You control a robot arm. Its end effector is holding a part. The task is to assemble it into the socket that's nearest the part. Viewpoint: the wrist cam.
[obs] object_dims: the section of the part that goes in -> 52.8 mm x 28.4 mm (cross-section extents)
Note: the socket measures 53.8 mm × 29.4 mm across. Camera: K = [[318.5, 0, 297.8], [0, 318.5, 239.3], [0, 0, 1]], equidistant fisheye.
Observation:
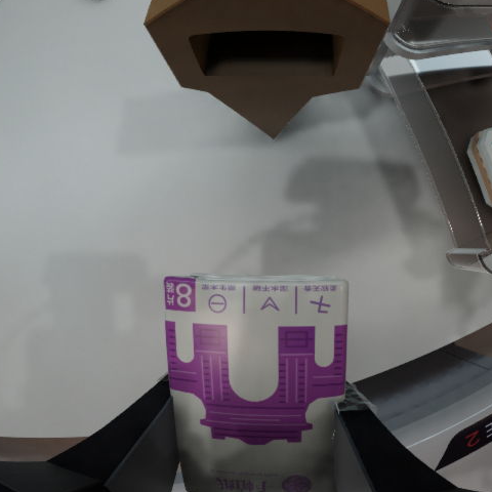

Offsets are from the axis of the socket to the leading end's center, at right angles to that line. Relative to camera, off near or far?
Near
